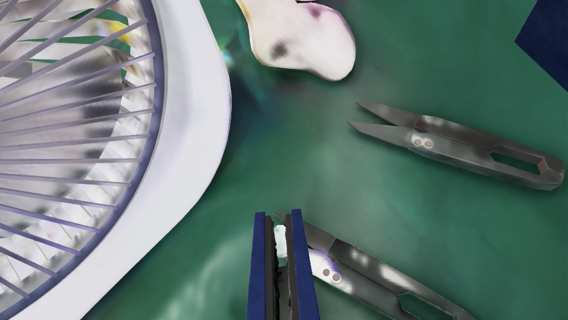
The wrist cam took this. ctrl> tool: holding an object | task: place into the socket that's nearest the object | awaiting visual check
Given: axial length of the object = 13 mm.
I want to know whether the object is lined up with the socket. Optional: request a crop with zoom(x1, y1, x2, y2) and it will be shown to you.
zoom(240, 210, 340, 310)
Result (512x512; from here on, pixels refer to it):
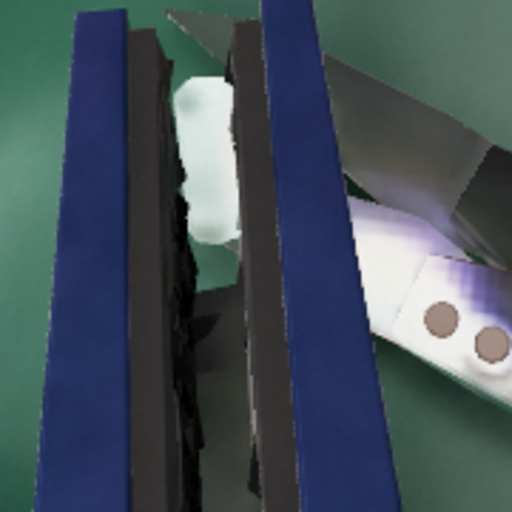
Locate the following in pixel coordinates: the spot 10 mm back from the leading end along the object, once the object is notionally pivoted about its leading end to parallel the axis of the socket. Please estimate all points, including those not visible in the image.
(198, 137)
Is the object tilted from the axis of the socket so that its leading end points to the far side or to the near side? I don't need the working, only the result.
near side
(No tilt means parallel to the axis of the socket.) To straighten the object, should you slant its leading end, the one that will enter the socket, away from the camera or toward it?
away
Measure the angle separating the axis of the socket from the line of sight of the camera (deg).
46 degrees
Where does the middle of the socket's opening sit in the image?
(185, 336)
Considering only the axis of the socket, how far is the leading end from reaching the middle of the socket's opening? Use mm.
7 mm
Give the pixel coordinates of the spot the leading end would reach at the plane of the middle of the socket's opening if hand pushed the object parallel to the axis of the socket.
(238, 302)
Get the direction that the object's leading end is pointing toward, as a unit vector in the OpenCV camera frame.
[0.09, 0.96, 0.27]
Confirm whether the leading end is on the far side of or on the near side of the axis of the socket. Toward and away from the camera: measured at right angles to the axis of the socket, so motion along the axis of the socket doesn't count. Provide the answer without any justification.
far side
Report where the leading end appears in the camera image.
(222, 237)
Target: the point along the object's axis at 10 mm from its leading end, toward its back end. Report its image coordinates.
(210, 118)
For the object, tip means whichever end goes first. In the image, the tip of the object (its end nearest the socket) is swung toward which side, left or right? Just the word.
left
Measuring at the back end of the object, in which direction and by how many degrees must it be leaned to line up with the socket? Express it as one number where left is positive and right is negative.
+7°
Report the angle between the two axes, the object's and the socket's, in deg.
15 degrees
